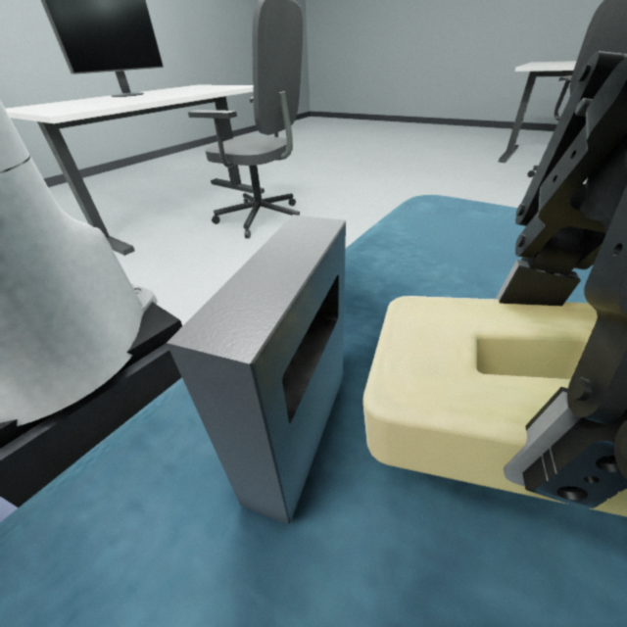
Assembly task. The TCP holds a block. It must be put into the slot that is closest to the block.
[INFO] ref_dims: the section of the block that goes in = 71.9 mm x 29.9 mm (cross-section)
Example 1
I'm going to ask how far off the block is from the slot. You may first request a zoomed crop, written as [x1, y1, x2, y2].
[210, 180, 600, 570]
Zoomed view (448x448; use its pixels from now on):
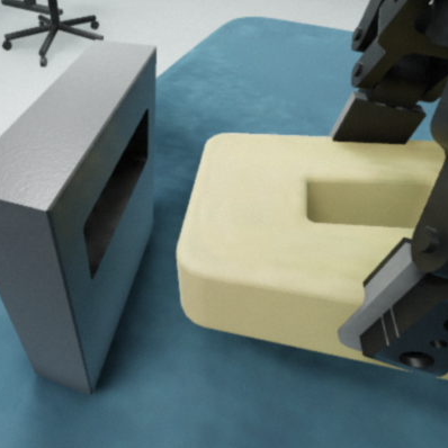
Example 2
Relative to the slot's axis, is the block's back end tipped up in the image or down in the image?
up
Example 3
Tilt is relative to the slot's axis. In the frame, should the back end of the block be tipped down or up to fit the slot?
down
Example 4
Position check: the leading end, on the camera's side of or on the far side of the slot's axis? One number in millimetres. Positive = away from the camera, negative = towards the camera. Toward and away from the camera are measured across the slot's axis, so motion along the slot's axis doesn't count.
-1
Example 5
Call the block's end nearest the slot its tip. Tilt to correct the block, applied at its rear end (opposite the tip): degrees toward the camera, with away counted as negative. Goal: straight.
-5°
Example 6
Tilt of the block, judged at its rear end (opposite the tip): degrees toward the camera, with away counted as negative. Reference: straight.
5°
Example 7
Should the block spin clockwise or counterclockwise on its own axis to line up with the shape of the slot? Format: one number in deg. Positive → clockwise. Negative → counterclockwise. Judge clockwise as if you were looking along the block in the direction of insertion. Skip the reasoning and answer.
-1
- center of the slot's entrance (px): [123, 184]
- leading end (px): [194, 214]
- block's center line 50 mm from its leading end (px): [345, 234]
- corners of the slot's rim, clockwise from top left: [148, 106], [147, 158], [91, 282], [82, 226]
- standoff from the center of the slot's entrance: 30 mm
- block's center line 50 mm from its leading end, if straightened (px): [341, 247]
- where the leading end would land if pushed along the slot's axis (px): [119, 197]
